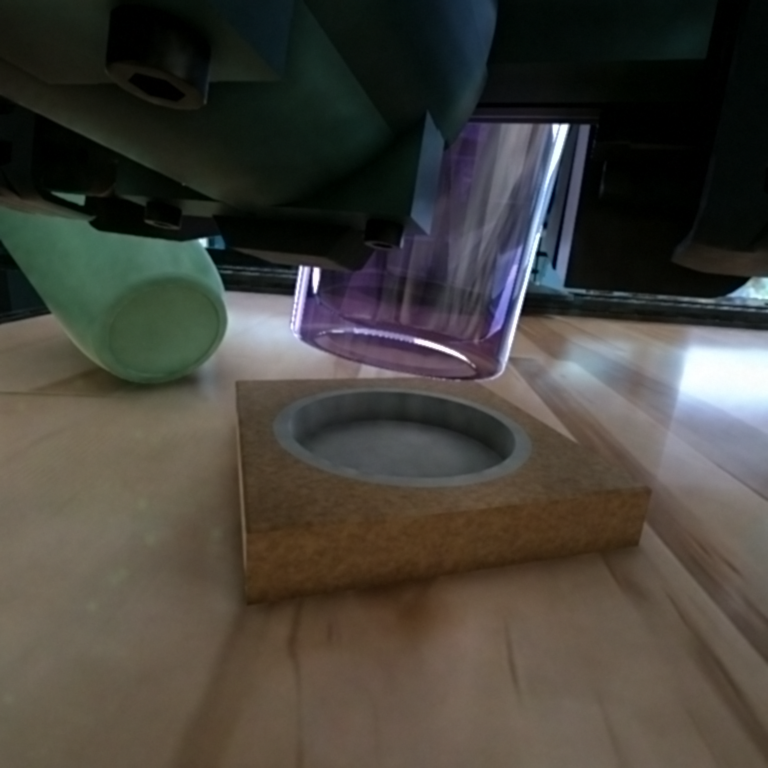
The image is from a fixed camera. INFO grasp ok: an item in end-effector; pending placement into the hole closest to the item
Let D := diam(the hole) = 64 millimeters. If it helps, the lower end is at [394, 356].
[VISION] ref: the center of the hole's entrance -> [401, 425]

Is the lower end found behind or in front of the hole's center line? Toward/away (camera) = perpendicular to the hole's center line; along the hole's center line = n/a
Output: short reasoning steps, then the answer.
Lower end at [394, 356], hole at [401, 425]
Gap along the axis ≈ 18.6 mm
Pushed straight in, it lands at [390, 416]
Its miss has a component of 7.5 px away from the viewer
Scale that way ≈ 1.21 px/mm
Offset = 7.5 / 1.21 = 6.2 mm
=> behind
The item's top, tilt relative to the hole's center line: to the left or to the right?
right
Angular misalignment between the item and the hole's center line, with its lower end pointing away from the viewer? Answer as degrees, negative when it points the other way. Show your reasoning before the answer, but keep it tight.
If it were straight, the item would be seen about 77° from end-on
It's seen about 101° from end-on
Its top leans 101 - 77 = 24° away from the viewer, so its lower end points toward the viewer
=> -24
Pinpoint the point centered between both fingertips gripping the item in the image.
[438, 218]
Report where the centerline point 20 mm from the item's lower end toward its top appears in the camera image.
[408, 291]
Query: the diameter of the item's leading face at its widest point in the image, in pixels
217
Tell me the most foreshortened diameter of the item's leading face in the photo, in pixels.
41
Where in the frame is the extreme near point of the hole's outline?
[399, 476]
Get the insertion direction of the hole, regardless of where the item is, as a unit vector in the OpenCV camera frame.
[-0.07, 0.96, 0.28]
